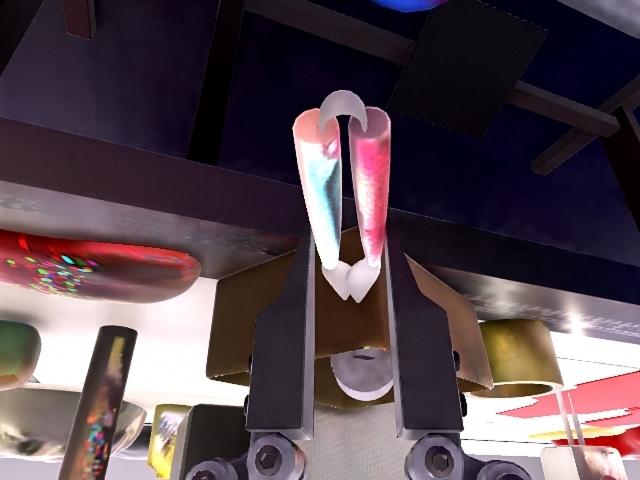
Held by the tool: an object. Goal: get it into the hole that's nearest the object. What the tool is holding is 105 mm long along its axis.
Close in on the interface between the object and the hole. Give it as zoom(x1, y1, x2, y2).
zoom(300, 220, 450, 370)
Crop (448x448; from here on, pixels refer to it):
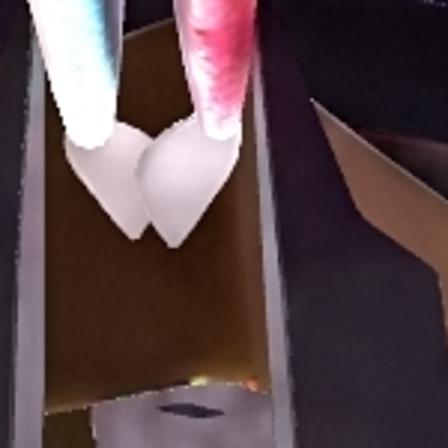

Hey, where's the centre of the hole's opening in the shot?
(191,410)

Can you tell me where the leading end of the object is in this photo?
(154,242)

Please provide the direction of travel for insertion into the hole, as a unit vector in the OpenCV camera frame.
[0.12, 0.50, 0.86]

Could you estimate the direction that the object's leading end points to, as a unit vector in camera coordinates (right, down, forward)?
[0.09, 0.51, 0.85]

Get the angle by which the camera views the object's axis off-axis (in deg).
22.6°

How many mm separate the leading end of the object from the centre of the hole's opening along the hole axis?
Can't tell exactly when looking along the axis: probably 83 to 111 mm. A look from the side would settle it.

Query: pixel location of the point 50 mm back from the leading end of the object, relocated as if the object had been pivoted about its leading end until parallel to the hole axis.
(128,64)

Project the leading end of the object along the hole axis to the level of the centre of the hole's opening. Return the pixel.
(179,413)

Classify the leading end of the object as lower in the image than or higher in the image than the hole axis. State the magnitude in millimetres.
Lower, 0.5 mm
